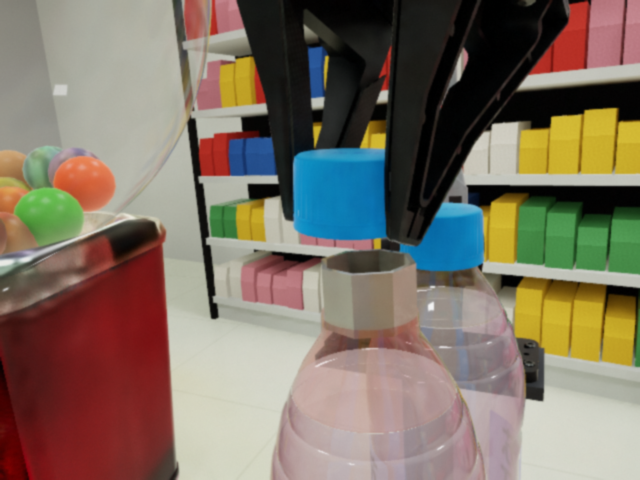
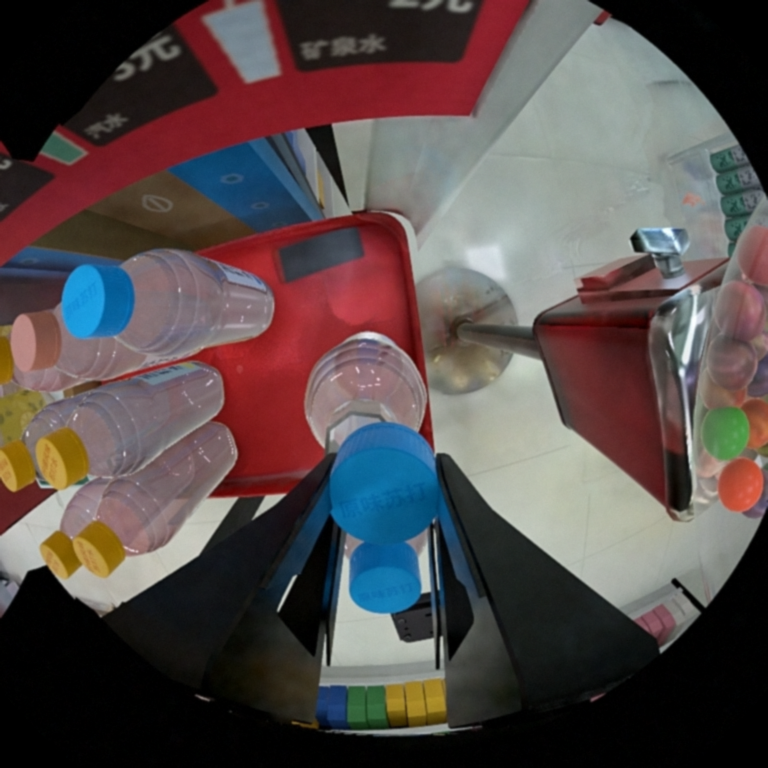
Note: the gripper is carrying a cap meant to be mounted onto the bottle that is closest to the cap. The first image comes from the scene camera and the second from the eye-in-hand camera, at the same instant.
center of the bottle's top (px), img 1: (367, 260)
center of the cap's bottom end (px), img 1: (350, 224)
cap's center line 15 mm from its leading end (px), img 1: (350, 170)
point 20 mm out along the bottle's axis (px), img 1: (363, 184)
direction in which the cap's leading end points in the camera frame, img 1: [0.02, 0.96, 0.27]
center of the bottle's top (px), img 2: (361, 447)
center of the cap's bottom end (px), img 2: (385, 469)
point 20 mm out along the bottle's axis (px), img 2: (358, 474)
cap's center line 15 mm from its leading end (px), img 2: (383, 493)
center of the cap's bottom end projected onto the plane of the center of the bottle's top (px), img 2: (384, 459)
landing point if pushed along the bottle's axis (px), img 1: (352, 254)

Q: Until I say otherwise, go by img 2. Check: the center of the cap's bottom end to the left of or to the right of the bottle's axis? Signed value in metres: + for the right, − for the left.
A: 0.008

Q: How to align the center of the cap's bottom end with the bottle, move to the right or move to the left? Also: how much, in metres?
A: left, 0.008 m

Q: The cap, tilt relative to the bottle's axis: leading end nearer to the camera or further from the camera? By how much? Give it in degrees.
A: further, 1 degree

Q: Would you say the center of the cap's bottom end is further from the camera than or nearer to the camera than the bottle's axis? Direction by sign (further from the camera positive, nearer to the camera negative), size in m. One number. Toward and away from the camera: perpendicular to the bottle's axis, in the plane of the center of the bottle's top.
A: 0.004

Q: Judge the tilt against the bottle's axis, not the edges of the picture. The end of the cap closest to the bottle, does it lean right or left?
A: It leans right.

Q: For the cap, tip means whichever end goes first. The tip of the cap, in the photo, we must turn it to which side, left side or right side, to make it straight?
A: left

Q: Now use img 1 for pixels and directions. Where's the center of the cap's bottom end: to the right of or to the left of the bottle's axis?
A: left

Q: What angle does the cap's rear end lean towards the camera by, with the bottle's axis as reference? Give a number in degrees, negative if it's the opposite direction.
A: 3

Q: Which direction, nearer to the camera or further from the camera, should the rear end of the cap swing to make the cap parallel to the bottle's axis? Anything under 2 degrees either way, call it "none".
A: further
